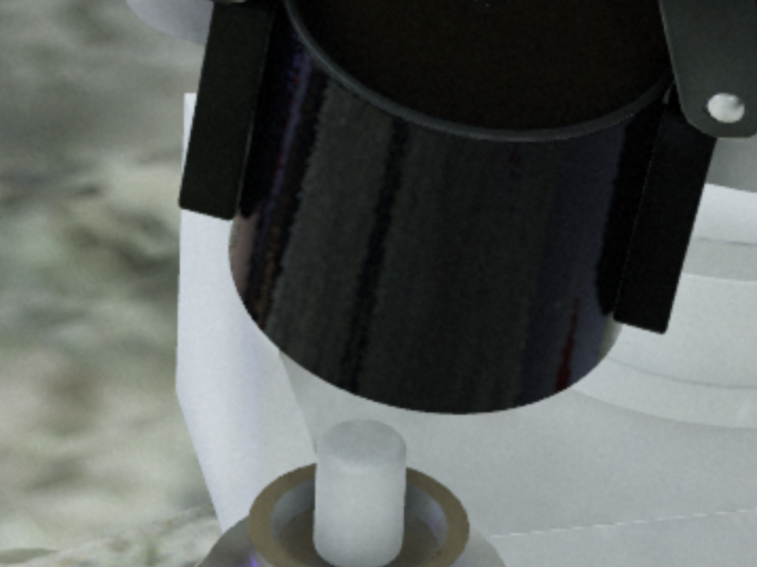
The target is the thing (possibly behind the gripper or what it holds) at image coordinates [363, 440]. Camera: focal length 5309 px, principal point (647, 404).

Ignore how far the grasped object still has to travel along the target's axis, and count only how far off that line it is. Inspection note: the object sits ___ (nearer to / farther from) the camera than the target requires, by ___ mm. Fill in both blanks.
Nearer to, 7 mm
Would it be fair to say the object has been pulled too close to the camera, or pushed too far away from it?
pulled
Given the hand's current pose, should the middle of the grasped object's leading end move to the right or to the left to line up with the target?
Left
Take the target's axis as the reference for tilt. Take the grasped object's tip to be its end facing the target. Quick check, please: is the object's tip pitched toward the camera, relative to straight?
No
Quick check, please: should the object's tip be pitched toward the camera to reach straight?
Yes
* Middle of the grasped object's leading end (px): (429, 269)
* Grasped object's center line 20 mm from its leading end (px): (452, 156)
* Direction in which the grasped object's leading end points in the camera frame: [-0.18, 0.69, 0.70]
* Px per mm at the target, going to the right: 7.5
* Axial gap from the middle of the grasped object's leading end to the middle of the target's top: 33 mm
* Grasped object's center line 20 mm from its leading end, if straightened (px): (437, 139)
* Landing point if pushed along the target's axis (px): (416, 475)
